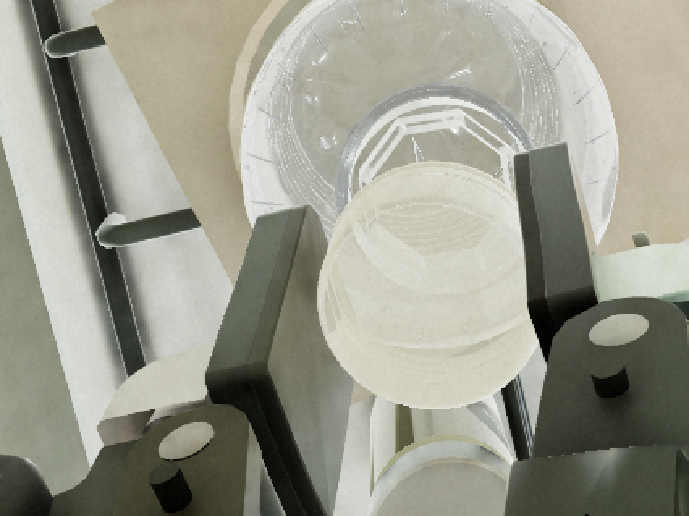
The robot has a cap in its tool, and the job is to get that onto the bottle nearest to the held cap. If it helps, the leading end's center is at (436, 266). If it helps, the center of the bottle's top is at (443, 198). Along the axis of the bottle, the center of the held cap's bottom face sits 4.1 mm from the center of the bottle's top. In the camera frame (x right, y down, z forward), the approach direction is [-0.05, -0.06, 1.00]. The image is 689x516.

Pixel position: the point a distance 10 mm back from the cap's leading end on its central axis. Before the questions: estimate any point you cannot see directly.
(431, 296)

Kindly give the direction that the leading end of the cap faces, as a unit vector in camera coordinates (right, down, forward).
[0.06, -0.21, 0.98]

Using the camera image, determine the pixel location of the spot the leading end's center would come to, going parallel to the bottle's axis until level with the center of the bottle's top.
(435, 259)

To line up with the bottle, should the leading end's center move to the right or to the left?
Right

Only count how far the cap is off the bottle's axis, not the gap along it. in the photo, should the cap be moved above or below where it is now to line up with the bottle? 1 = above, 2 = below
1

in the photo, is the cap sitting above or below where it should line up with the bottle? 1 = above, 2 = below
2

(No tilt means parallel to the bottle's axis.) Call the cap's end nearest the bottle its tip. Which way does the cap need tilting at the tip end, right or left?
Left

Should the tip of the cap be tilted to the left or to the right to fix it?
The tip should be tilted to the left.

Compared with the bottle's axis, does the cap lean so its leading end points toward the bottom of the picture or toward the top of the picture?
Up

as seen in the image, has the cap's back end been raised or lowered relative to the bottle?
it's been lowered.
